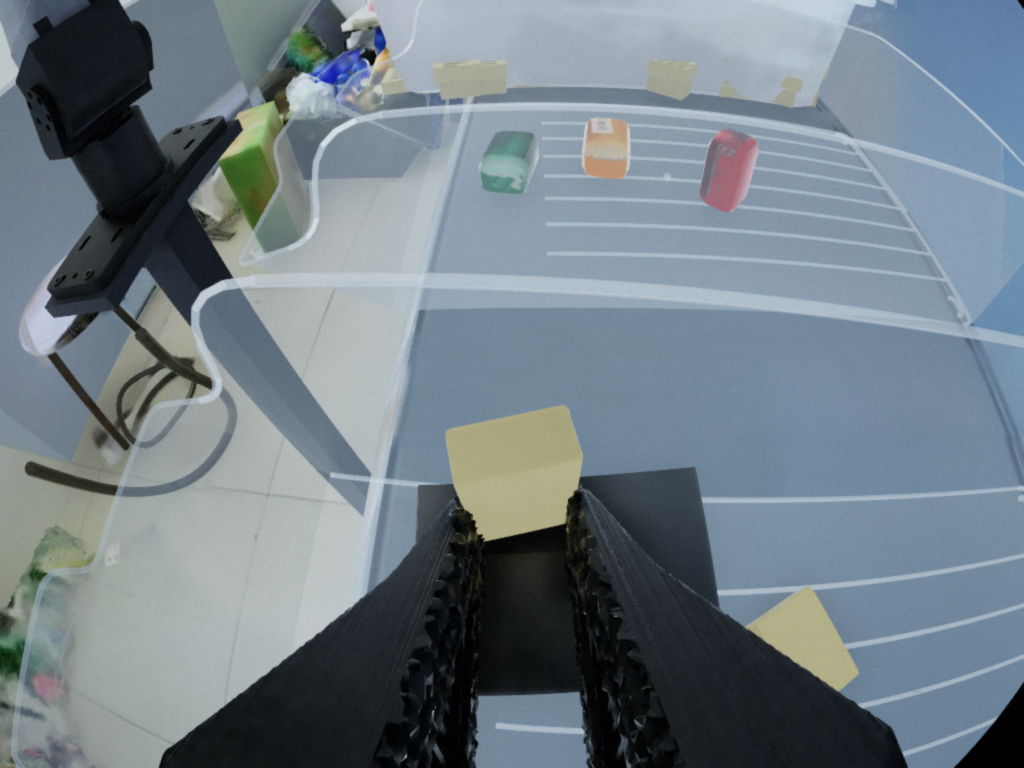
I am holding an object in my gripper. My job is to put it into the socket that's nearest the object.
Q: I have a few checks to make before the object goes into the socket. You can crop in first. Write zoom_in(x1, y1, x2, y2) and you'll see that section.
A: zoom_in(410, 380, 640, 610)
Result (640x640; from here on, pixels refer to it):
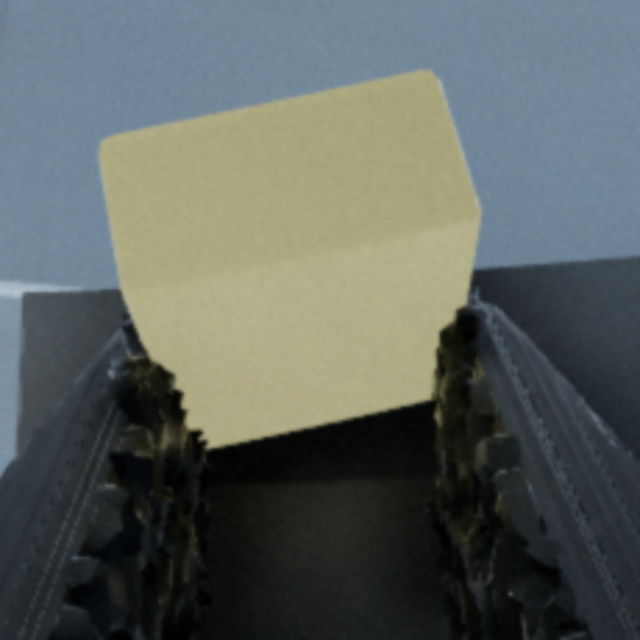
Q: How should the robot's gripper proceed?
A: Roll the object 10 degrees clockwise, as seen from its tail end. Shift the object 2 mm towards the camera. Then guide it straight in.
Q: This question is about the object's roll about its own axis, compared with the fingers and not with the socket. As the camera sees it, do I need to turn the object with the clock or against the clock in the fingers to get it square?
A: with
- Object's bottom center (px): [305, 363]
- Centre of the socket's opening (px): [320, 403]
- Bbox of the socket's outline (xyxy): [177, 320, 470, 486]
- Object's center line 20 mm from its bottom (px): [293, 260]
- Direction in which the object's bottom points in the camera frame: [0.05, 0.56, 0.83]
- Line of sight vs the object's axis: 20 degrees
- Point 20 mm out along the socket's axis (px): [307, 316]
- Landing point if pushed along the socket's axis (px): [308, 382]
